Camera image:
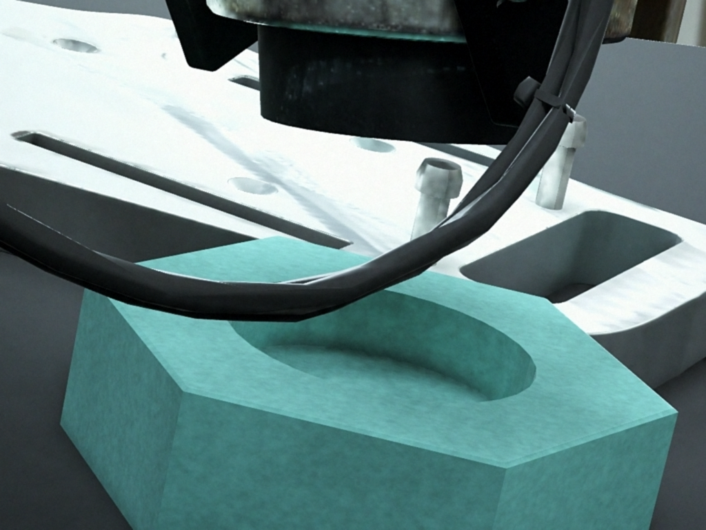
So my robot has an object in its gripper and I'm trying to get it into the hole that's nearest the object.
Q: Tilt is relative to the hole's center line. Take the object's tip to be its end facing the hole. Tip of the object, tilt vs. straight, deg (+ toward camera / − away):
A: 9°

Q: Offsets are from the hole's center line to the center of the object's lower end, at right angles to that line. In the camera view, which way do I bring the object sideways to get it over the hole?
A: To the right

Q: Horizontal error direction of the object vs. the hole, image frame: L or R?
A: L

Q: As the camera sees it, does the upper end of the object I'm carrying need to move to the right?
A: Yes

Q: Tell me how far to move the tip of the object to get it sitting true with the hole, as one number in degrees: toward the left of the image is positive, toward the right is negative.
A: 8°

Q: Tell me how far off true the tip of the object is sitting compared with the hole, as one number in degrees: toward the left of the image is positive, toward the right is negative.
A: -8°
